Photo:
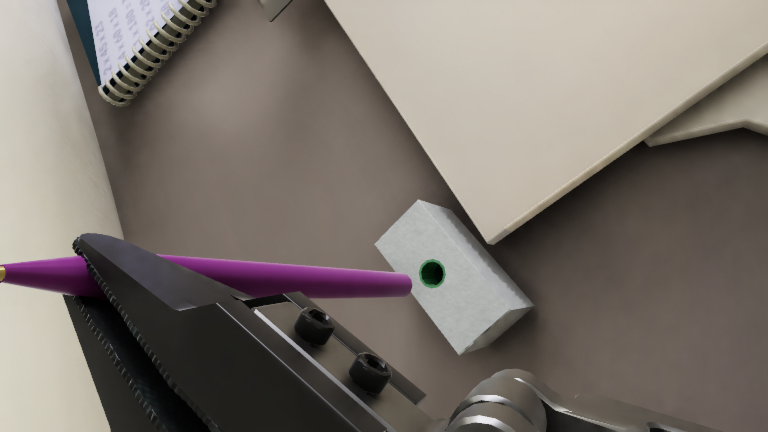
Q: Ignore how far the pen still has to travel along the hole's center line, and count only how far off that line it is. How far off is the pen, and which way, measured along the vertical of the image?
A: 4.3 mm toward the bottom
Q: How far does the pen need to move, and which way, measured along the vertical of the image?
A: 4.3 mm toward the top
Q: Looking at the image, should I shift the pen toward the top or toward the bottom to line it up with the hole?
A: Shift it toward the top of the image.
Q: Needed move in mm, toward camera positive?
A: -1.8 mm
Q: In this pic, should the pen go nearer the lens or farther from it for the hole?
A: Farther
